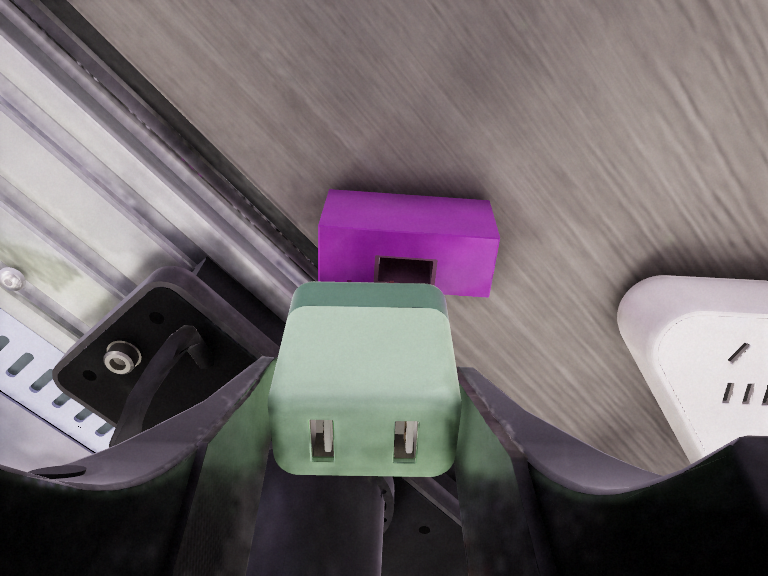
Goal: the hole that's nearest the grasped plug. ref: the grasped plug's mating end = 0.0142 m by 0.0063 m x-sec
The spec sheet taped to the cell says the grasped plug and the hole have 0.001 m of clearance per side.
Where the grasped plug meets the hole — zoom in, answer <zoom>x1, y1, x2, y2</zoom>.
<zoom>230, 180, 470, 420</zoom>
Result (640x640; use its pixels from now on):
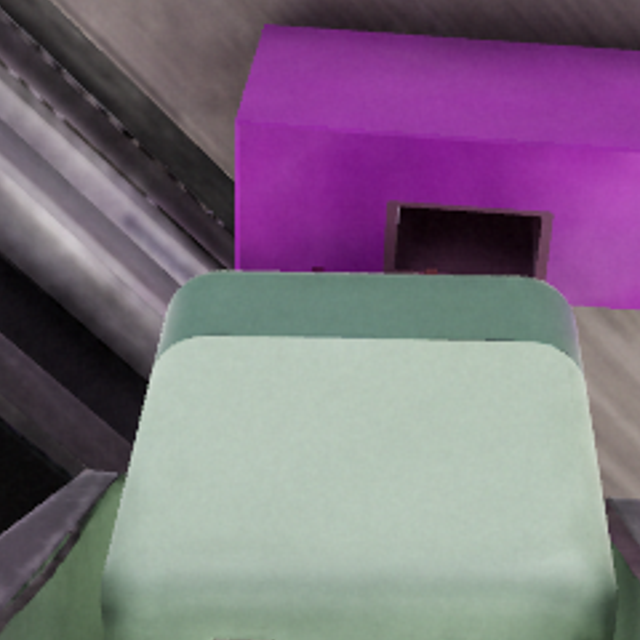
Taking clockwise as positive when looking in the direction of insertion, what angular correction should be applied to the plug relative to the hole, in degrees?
2°
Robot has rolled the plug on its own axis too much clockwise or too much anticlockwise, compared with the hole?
anticlockwise
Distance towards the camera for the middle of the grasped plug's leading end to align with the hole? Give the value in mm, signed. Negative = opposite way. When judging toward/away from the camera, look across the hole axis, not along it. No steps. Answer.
5
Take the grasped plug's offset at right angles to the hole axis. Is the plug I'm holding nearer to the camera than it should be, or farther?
It's farther than it should be.
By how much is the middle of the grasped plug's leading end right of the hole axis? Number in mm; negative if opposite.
-10
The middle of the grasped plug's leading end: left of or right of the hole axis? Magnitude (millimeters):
10 mm left
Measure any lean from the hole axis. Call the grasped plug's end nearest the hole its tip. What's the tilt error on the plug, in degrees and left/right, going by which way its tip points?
2° left
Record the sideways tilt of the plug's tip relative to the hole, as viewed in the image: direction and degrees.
Left, 2°
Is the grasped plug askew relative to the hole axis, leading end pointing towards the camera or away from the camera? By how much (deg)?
1° towards
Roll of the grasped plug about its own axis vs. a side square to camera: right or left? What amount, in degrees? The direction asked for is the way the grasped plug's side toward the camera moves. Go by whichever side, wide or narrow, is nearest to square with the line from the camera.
1° left
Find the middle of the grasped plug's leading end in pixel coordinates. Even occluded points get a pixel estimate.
(374, 287)
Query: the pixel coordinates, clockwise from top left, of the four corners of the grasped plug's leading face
(311, 262), (437, 264), (436, 311), (312, 309)
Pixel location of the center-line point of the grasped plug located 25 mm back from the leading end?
(369, 422)
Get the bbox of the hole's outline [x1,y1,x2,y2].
[393, 206, 542, 279]
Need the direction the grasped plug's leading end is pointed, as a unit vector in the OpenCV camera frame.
[0.00, -0.54, 0.84]
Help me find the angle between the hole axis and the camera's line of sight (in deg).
30
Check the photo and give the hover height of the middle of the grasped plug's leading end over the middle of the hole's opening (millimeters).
2
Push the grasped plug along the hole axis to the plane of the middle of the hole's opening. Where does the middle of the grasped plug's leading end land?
(375, 277)
